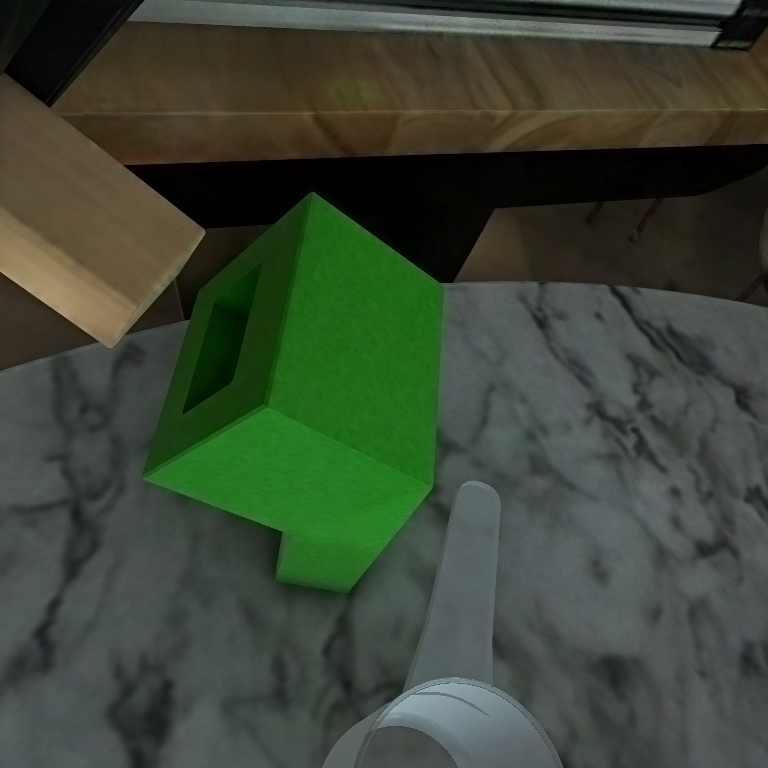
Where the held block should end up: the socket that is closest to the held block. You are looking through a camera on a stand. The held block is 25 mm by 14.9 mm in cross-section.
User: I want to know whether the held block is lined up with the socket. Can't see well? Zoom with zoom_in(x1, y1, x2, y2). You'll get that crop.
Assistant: zoom_in(0, 60, 430, 490)
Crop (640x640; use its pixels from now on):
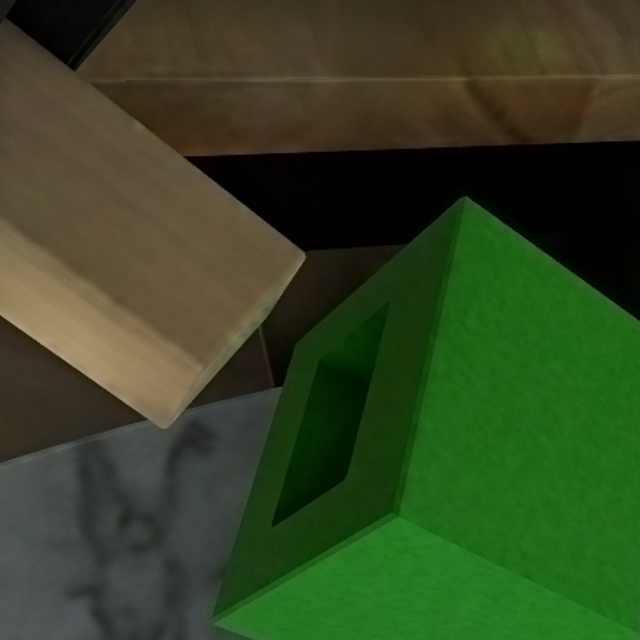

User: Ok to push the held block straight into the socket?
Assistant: No. Tilt the held block's rear end 9° down in the image and 17° closer to the camera, pivoting on its leading end. Move the held block 2.5 mm down in the image and 3.2 mm farther from the camera. Then guide it straight in.
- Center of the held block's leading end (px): [238, 341]
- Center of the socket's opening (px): [331, 412]
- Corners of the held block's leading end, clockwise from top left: [309, 253], [267, 317], [163, 433], [202, 370]
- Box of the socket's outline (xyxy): [270, 298, 391, 529]
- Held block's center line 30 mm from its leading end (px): [21, 179]
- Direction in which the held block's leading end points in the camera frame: [0.76, 0.59, 0.25]
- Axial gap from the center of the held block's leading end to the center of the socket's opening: 15.9 mm
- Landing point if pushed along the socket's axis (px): [347, 399]
